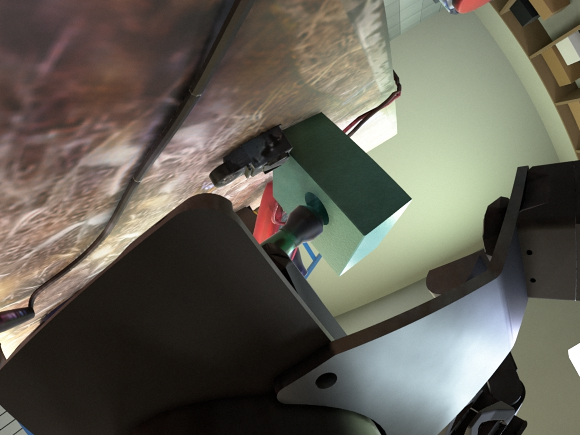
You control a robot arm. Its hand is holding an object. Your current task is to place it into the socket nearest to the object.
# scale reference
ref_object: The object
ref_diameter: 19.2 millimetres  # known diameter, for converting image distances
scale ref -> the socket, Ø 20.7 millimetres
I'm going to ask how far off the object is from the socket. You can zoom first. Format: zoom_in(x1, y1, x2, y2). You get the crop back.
zoom_in(240, 160, 340, 260)
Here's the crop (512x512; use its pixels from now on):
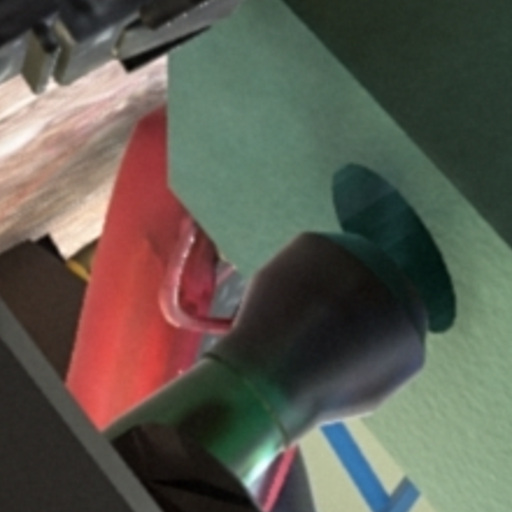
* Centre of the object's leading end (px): (381, 284)
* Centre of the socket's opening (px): (392, 249)
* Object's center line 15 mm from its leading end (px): (277, 374)
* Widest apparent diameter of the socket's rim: 198 px
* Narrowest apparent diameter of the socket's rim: 77 px
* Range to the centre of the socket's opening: 16.3 cm
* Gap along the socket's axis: 3 mm
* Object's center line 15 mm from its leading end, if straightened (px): (266, 358)
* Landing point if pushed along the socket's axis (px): (406, 268)
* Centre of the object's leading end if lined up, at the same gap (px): (368, 264)
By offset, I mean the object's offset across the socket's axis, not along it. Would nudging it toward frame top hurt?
No
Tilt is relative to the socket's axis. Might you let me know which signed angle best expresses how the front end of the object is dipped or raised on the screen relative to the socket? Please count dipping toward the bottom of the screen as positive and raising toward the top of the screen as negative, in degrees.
-7.4°
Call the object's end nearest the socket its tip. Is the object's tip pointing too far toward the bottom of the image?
No
